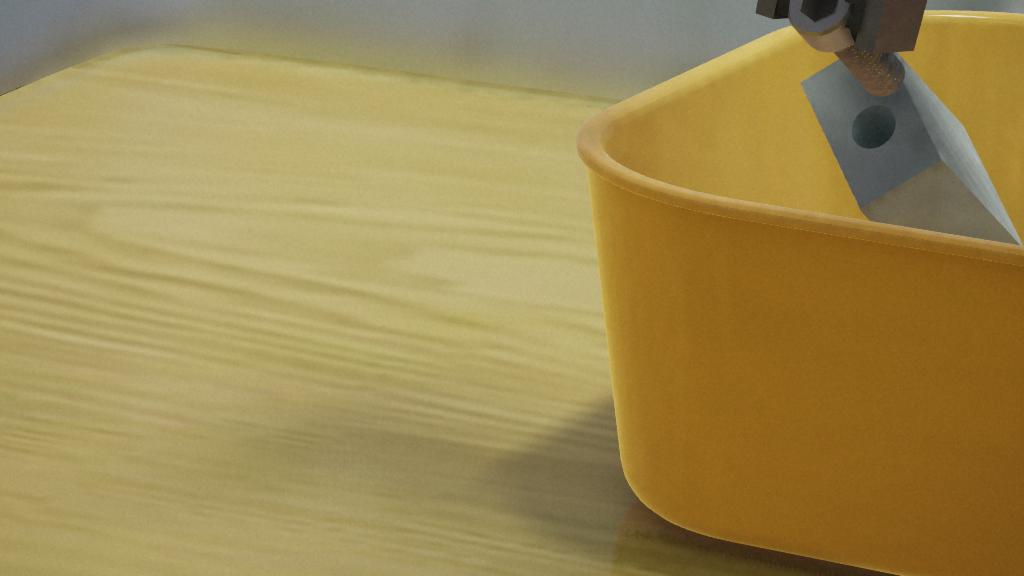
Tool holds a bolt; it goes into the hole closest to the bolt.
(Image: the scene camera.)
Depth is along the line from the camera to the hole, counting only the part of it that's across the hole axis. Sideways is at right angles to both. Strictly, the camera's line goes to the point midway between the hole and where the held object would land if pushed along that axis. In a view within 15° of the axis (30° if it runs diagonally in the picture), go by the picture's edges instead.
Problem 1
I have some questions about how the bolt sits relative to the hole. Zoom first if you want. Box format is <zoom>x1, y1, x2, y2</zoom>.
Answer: <zoom>744, 0, 1024, 280</zoom>
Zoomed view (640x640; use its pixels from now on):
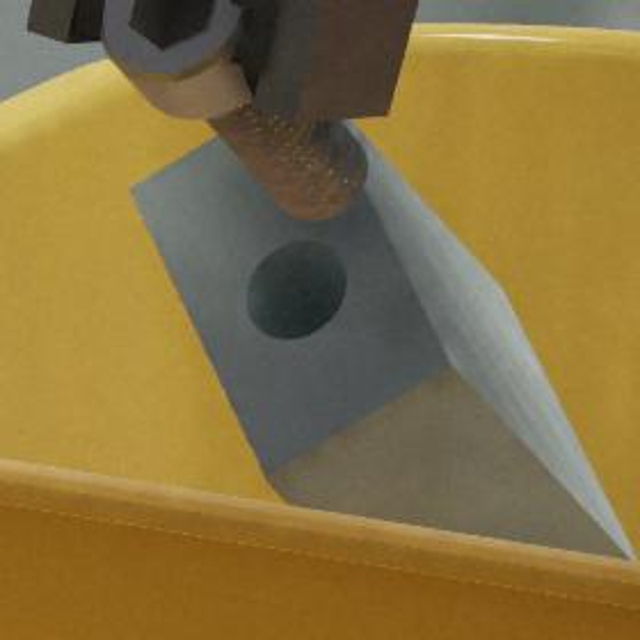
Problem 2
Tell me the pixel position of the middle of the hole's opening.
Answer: (296, 290)
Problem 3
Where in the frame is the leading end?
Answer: (323, 178)
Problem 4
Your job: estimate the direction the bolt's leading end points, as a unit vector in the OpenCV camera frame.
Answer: [0.44, 0.38, 0.81]
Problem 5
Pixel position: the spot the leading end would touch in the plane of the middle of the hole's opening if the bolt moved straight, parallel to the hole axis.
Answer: (410, 274)
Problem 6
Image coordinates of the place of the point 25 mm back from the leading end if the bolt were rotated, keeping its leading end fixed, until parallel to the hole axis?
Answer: (188, 29)
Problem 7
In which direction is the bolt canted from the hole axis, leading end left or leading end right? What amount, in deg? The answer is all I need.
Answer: left, 1°
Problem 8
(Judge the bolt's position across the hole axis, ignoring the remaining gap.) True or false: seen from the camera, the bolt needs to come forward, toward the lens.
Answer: False
